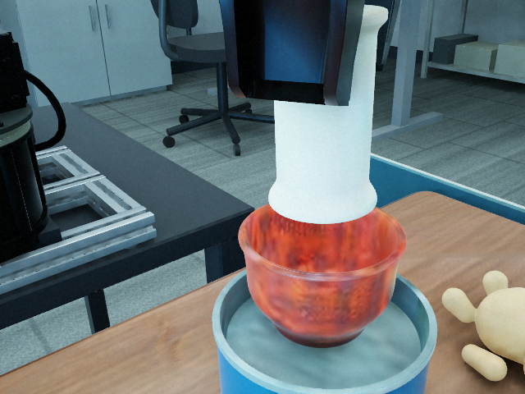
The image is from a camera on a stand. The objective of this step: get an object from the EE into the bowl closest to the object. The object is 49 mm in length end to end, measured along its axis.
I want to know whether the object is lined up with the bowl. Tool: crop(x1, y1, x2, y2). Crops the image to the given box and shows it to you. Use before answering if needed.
crop(180, 80, 430, 330)
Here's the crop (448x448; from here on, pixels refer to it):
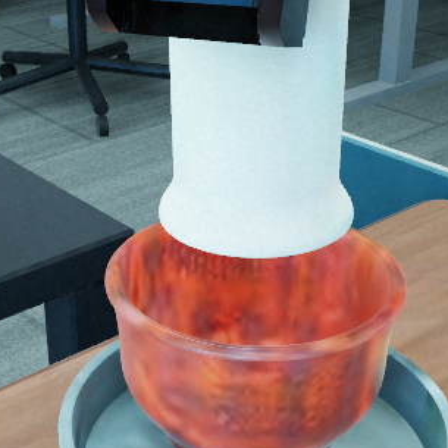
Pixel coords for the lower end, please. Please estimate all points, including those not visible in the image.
[255, 214]
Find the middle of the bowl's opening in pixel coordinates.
[253, 268]
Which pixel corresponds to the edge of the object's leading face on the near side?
[253, 259]
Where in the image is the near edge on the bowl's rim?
[251, 344]
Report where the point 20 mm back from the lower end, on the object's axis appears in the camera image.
[256, 88]
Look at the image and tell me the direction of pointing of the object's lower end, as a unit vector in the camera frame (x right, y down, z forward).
[0.04, 0.91, 0.42]
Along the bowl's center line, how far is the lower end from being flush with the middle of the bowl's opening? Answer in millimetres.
10.0 mm
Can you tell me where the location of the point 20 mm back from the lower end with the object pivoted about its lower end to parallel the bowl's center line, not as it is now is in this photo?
[258, 88]
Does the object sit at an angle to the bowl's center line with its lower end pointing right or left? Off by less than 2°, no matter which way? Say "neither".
neither
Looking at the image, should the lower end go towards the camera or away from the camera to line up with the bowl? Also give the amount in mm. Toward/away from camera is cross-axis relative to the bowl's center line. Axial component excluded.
away, 0.8 mm
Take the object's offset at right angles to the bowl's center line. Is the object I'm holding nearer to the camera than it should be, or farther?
It's nearer than it should be.
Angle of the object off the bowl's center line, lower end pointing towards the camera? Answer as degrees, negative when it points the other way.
0
